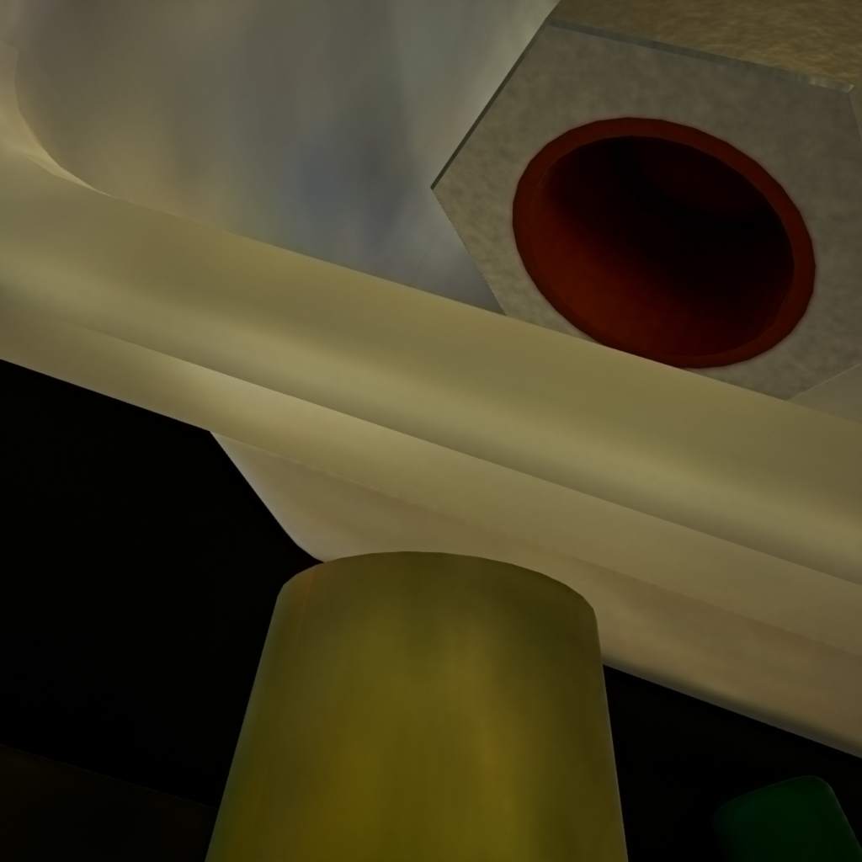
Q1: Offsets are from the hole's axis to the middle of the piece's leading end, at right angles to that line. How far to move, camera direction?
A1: 6.3 mm away from the camera.
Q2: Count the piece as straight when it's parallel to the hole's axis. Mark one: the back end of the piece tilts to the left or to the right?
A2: right
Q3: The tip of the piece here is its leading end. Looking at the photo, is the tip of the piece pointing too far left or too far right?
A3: It's pointing too far left.
